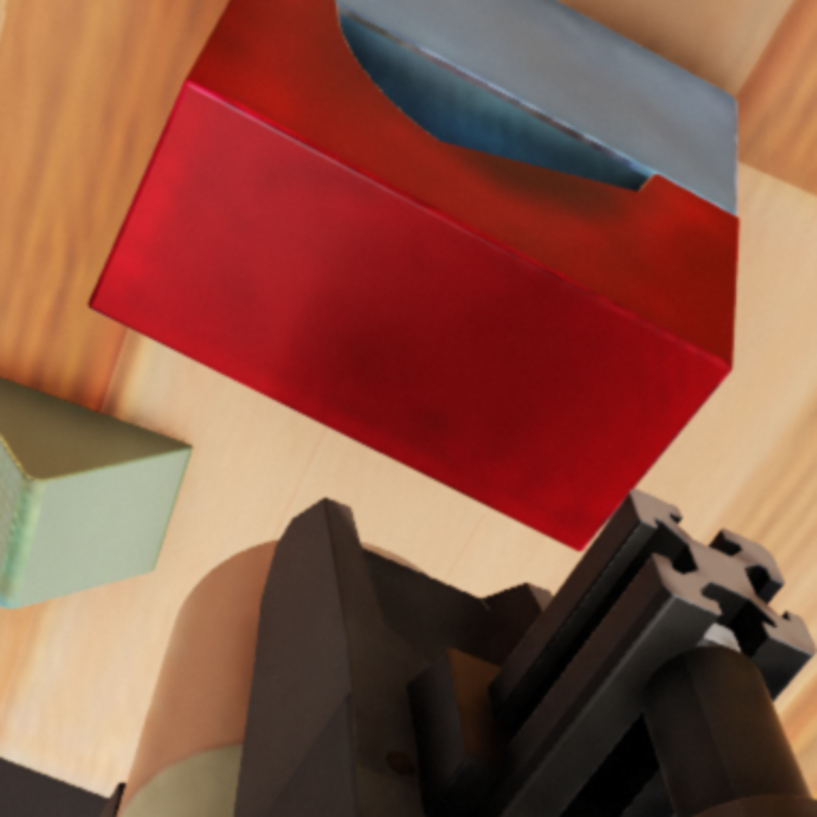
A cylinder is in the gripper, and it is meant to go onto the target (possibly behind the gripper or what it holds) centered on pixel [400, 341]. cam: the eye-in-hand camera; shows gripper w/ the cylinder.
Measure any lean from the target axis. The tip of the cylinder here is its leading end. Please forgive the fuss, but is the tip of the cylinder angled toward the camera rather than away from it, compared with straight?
No
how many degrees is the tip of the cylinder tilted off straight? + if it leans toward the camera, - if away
-9°
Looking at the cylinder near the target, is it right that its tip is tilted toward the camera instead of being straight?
No
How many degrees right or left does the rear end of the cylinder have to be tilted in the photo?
3° left.
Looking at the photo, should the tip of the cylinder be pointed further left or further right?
It should be pointed further right.
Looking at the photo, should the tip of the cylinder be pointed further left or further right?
It should be pointed further right.
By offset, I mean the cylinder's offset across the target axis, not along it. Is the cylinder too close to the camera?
No.
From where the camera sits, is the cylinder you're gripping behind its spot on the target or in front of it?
Behind
